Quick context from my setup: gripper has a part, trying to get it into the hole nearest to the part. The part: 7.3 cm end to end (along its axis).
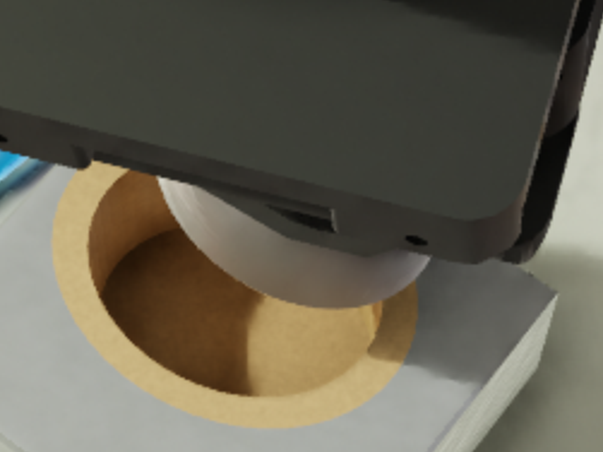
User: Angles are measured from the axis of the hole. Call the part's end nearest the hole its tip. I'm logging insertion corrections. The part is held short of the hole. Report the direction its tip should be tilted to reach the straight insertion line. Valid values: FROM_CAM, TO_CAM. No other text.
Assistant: TO_CAM
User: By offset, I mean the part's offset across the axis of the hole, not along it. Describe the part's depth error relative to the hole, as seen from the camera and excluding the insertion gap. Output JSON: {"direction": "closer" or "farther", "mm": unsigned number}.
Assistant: {"direction": "farther", "mm": 9.4}
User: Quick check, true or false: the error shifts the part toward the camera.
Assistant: False
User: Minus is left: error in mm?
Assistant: 9.9 mm
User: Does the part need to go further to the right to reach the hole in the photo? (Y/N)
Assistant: N
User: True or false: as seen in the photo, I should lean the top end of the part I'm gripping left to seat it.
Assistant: True
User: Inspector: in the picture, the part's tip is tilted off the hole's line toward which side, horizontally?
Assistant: Left
